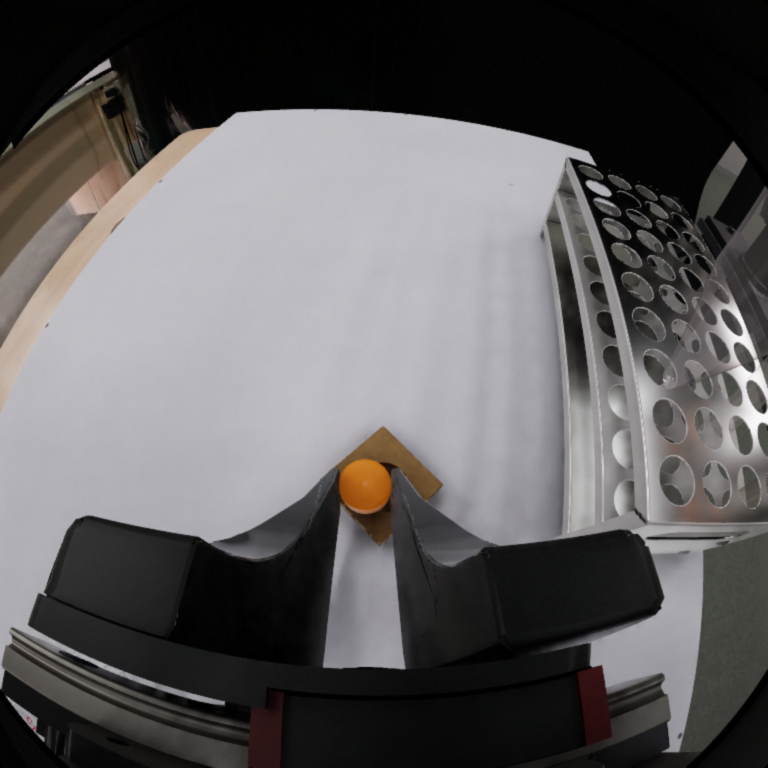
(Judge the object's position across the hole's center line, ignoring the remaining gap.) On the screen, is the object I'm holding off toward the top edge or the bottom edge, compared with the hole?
bottom
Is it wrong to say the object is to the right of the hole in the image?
Yes
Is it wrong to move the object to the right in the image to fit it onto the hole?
No
